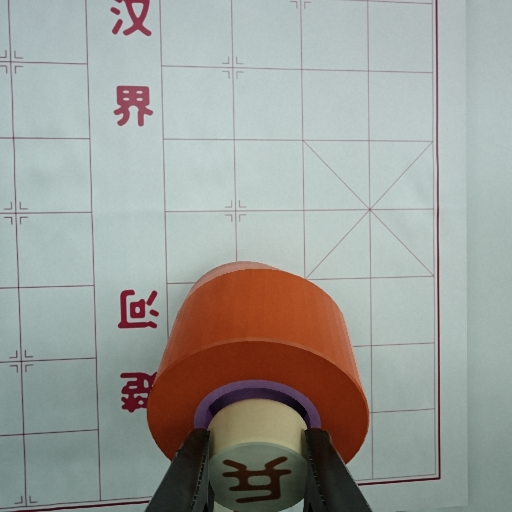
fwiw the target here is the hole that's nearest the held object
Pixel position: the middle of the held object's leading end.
(257, 433)
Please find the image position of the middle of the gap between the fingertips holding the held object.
(257, 447)
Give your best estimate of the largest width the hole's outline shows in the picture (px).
107 px
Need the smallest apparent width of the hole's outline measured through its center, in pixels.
73 px
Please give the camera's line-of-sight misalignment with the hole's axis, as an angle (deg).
51°
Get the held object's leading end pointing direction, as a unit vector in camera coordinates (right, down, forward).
[0.00, -0.45, 0.89]
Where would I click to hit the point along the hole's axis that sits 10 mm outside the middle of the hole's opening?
(255, 462)
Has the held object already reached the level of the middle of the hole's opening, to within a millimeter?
no
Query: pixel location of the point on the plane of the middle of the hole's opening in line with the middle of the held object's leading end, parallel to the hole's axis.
(258, 419)
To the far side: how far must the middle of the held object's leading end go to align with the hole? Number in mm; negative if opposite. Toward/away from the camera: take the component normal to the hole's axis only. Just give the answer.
2.5
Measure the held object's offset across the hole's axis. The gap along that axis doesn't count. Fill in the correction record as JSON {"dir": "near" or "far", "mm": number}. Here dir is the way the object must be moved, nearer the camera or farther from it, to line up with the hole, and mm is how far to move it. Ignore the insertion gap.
{"dir": "far", "mm": 2.5}
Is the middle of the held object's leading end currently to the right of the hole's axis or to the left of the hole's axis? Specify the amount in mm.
right, 0.2 mm
